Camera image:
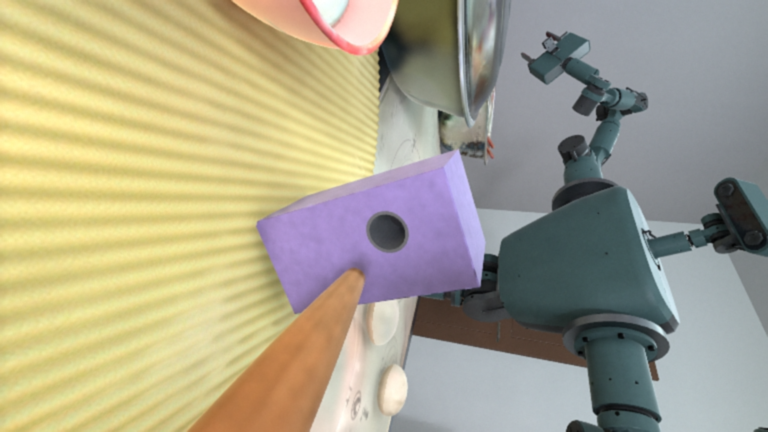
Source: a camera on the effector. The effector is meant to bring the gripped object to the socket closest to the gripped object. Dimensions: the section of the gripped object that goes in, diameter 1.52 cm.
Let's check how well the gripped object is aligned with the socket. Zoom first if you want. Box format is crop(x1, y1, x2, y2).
crop(270, 150, 530, 410)
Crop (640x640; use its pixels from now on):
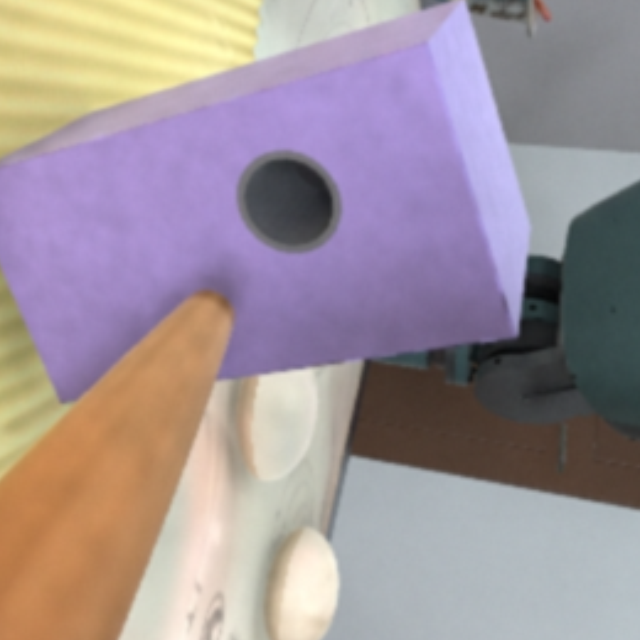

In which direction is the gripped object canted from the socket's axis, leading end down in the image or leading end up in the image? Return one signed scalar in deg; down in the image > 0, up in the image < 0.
-4

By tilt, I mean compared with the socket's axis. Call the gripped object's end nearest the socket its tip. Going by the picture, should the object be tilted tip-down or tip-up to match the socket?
tip-down

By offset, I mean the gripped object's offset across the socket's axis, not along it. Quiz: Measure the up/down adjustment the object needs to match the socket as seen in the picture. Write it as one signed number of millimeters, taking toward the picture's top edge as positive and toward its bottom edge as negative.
+6 mm

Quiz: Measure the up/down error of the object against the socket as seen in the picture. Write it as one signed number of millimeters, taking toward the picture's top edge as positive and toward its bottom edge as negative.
-6 mm

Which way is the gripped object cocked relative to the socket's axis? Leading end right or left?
left

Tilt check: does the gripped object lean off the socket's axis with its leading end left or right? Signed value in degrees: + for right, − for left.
-2

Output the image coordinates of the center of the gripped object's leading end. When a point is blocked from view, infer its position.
(211, 310)

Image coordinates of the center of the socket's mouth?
(288, 202)

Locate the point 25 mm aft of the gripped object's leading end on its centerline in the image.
(142, 417)

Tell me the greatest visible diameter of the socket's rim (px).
93

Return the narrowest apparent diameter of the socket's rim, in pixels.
81

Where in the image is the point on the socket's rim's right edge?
(333, 208)

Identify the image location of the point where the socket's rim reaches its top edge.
(288, 158)

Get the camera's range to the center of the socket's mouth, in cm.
15.3 cm

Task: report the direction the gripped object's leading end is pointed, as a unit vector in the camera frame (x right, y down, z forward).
[0.28, -0.38, 0.88]

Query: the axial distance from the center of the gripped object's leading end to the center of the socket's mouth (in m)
0.030

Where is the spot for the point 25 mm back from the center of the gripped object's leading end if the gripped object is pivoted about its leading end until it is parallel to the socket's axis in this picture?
(135, 404)

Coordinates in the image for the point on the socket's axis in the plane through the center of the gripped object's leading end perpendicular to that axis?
(227, 275)

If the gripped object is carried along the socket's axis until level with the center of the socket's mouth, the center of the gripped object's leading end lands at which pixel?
(274, 233)
